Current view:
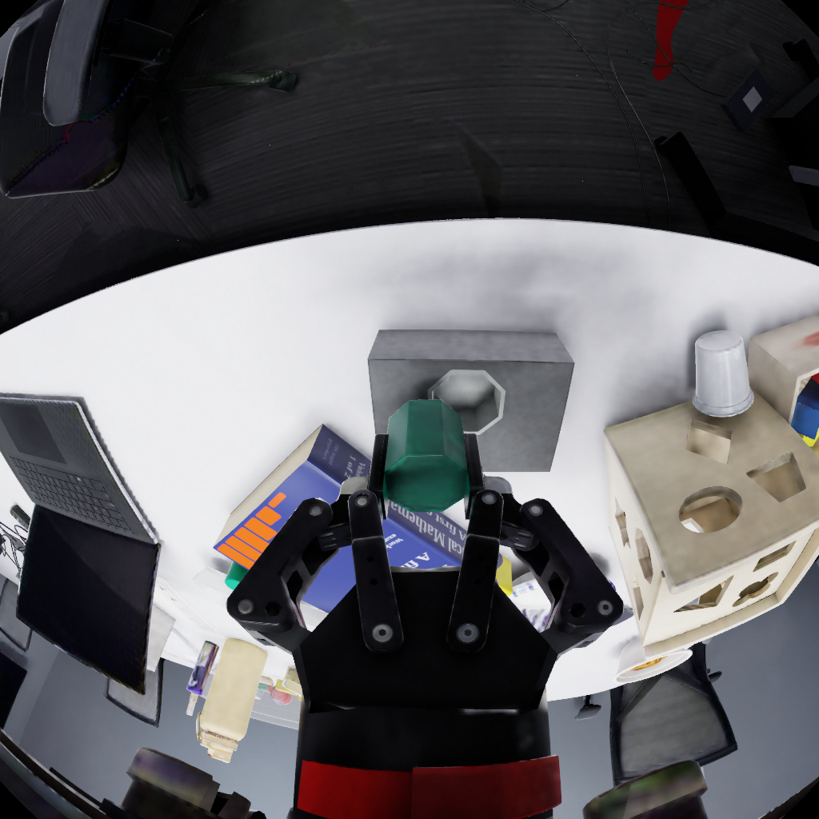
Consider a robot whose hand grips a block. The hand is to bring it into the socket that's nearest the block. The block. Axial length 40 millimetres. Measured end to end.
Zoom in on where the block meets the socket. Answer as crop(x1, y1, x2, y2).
crop(330, 320, 540, 530)
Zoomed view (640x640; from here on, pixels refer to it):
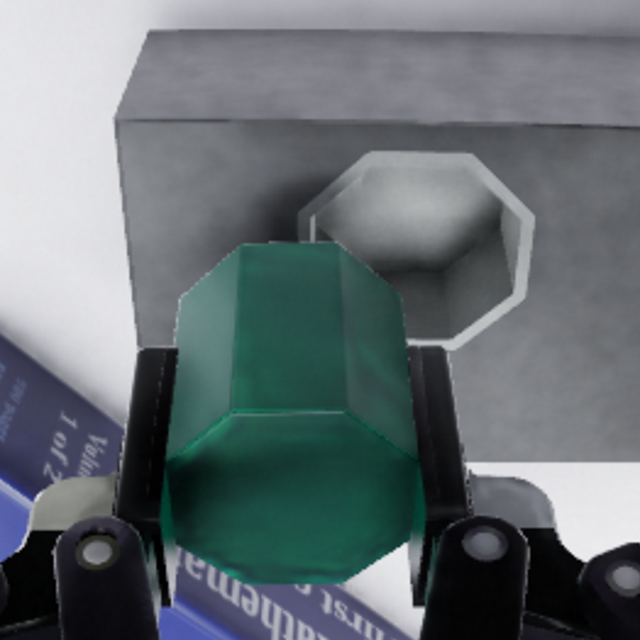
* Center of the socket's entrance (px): (415, 256)
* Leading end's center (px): (290, 331)
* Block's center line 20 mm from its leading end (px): (292, 411)
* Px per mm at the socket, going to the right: 5.4
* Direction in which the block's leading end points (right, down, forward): [0.02, -0.59, 0.80]
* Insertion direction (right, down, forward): [0.08, -0.56, 0.82]
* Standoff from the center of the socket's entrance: 23.0 mm
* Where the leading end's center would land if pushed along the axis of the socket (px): (296, 257)

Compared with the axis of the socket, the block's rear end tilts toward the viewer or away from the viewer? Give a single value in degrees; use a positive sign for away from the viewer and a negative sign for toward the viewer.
2.4

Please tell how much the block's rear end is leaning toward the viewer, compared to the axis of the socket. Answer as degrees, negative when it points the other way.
-2.4

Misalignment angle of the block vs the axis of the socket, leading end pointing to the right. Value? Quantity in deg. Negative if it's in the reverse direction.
-3.4

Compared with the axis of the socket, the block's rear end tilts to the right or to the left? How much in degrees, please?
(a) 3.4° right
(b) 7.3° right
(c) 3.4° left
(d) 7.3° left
a

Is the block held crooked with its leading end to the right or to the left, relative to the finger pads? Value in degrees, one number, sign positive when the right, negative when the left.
-0.8
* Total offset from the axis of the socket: 22.1 mm
